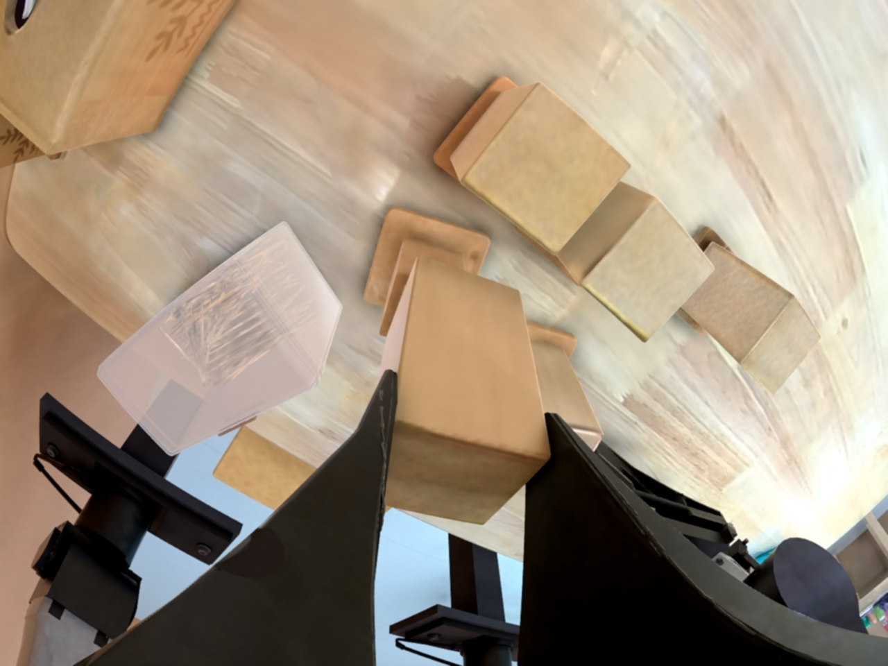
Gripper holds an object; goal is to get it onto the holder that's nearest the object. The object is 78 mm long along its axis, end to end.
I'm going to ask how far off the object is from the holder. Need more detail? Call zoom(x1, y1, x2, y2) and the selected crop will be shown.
zoom(260, 210, 630, 580)
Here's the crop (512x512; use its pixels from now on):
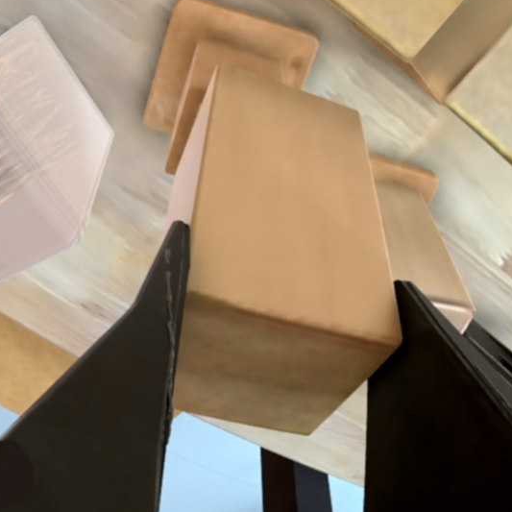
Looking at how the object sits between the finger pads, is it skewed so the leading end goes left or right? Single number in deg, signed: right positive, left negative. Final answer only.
-1
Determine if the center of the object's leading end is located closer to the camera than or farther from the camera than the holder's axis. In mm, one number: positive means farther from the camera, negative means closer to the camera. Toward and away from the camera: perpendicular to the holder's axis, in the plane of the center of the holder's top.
-2.9
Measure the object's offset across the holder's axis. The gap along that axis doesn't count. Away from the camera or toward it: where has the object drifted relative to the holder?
Toward it
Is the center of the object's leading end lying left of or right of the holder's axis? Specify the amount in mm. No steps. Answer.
11.2 mm right
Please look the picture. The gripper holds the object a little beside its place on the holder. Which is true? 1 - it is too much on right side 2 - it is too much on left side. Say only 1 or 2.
1
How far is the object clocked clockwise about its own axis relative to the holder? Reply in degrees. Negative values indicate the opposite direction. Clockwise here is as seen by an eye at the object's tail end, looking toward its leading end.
+3
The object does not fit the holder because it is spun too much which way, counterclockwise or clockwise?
clockwise
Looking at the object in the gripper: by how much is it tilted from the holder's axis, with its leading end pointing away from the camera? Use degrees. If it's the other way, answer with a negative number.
-9
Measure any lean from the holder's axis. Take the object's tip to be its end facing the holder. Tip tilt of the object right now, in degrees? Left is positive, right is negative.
-3°
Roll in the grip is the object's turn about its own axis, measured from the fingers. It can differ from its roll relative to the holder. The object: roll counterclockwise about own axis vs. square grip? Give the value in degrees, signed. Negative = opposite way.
-2
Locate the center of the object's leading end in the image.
(263, 144)
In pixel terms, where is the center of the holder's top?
(226, 144)
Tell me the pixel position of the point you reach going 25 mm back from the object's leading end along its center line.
(262, 201)
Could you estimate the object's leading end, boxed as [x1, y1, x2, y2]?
[174, 60, 361, 215]
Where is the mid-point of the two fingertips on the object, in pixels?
(302, 247)
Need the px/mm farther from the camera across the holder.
2.9
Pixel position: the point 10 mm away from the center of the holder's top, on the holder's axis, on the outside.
(225, 160)
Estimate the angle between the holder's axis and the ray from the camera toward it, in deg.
27
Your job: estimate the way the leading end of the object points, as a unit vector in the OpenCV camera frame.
[0.03, -0.62, 0.79]
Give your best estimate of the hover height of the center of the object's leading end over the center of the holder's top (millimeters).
6.3
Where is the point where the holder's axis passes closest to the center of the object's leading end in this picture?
(225, 154)
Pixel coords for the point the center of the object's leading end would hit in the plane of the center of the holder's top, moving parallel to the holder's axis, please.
(262, 135)
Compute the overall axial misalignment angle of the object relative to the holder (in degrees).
9
